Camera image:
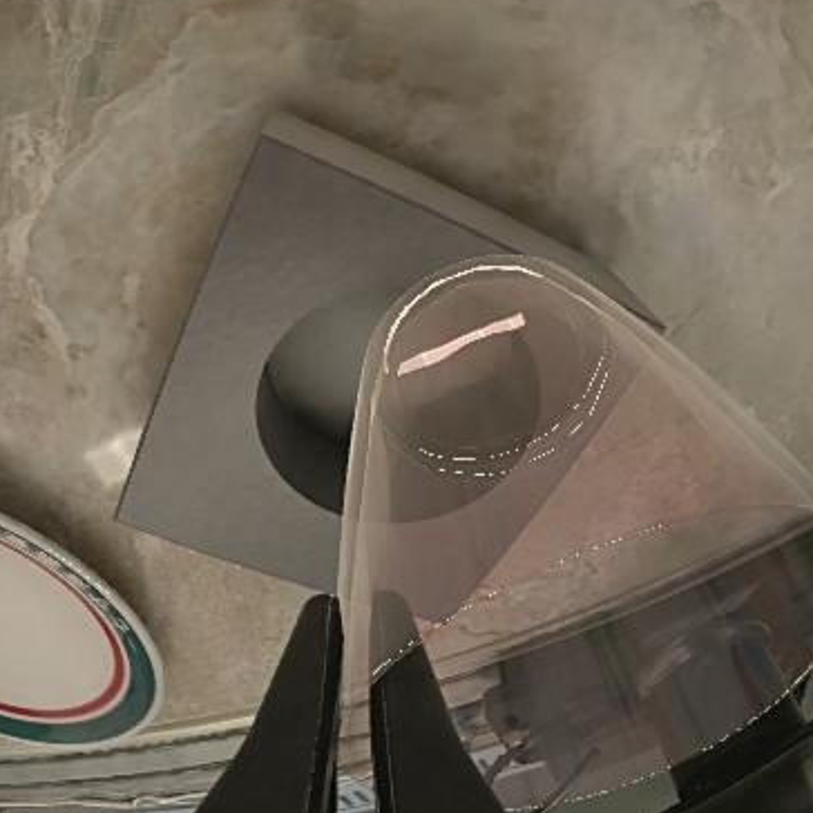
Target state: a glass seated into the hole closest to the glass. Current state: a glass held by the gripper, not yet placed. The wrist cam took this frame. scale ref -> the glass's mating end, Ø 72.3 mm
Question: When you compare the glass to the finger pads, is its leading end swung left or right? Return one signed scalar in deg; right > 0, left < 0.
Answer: -5
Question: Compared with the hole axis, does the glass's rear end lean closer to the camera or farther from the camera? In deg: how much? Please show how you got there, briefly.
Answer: If it were straight, the glass would be seen about 31° from end-on
It's seen about 37° from end-on
Its rear end leans 37 - 31 = 6° farther from the camera, so its leading end points closer to the camera
Final answer: farther, 6°
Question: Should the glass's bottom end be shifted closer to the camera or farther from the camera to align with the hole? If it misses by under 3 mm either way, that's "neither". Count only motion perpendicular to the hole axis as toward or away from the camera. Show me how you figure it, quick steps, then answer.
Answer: Leading end at (488, 368), hole at (400, 415)
Gap along the axis ≈ 4.5 mm
Pushed straight in, it lands at (485, 359)
Its miss has a component of 30.9 px closer to the camera
Scale that way ≈ 3.39 px/mm
Offset = 30.9 / 3.39 = 9.1 mm
Final answer: farther
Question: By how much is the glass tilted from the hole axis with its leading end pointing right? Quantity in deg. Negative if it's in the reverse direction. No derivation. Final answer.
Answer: -1
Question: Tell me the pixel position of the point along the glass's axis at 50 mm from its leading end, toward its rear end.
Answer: (550, 516)
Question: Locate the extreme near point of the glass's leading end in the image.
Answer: (463, 257)
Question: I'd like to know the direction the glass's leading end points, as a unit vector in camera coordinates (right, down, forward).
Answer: [-0.07, -0.49, 0.87]
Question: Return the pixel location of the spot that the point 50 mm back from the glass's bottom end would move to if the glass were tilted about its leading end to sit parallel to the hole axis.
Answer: (541, 501)
